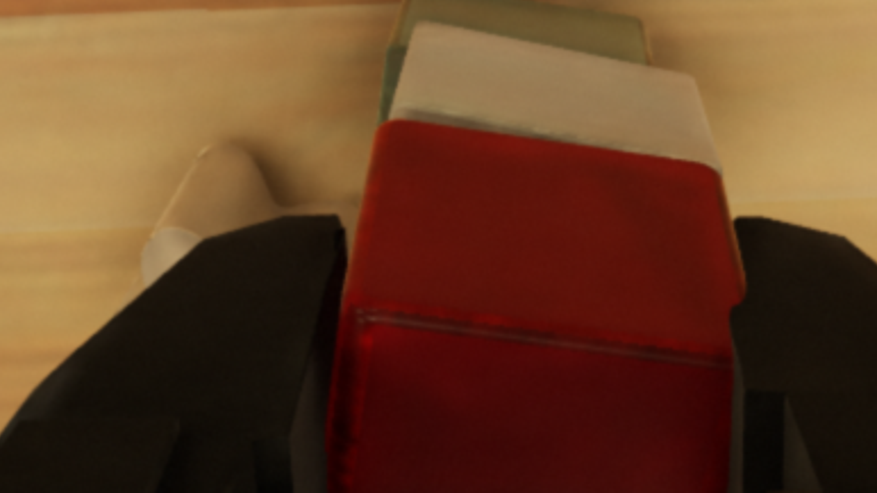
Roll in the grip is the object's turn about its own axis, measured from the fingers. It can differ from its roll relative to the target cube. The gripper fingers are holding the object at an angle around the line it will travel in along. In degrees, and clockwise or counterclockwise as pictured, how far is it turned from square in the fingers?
10.3 degrees, clockwise
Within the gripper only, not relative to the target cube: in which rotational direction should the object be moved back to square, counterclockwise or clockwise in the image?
Counterclockwise
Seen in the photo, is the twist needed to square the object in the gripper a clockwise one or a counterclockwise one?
It's a counterclockwise twist.
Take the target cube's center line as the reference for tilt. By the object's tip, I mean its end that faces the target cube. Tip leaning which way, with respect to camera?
Toward the camera.
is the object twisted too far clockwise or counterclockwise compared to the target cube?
counterclockwise
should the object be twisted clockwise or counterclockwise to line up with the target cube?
clockwise
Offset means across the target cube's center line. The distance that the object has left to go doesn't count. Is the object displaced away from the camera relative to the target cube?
No
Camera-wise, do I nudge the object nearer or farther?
farther
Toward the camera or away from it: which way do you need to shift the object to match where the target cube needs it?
Away
